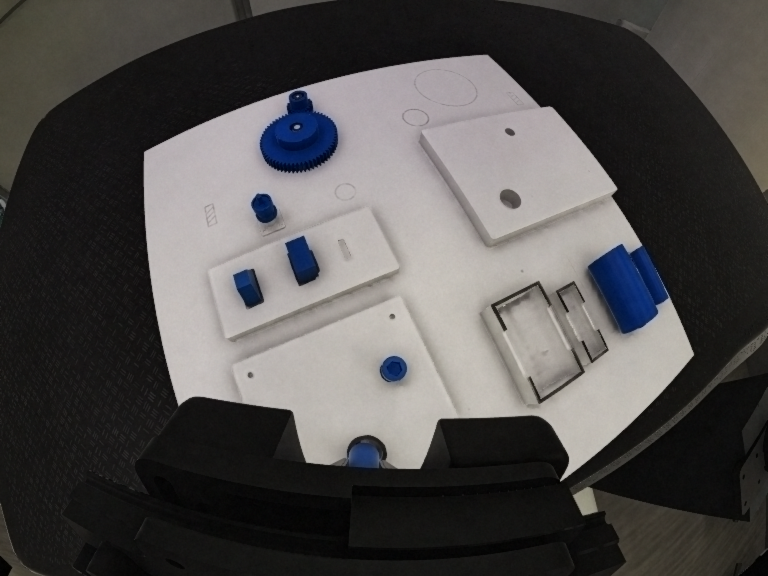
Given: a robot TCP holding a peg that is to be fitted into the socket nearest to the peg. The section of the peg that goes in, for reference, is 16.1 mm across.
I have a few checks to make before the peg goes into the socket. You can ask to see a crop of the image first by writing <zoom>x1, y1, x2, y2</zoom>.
<zoom>300, 400, 400, 500</zoom>
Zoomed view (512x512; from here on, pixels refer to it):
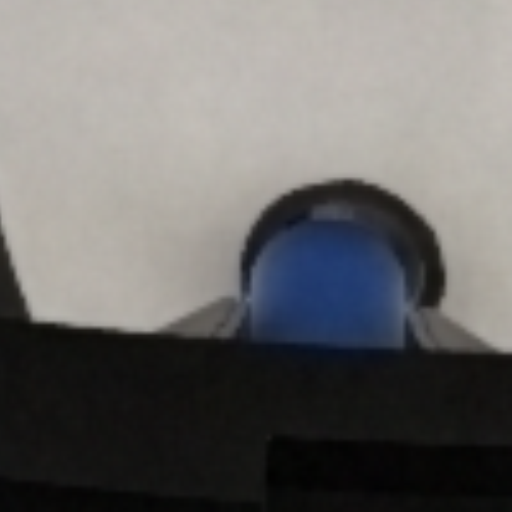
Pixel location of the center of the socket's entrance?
(343, 278)
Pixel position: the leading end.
(328, 286)
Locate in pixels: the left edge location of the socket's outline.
(263, 276)
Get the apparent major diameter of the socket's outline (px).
160 px
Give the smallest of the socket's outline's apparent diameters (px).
150 px
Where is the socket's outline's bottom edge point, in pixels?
(343, 353)
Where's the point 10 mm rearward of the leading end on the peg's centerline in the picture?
(325, 321)
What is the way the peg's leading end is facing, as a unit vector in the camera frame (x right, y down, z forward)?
[-0.04, 0.12, 0.99]
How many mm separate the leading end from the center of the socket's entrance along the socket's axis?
Can't tell exactly from nearly end-on: about 0 to 9 mm. A side view would settle it.
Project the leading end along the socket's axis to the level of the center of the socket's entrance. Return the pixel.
(328, 279)
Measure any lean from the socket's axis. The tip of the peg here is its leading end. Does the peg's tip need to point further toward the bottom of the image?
Yes
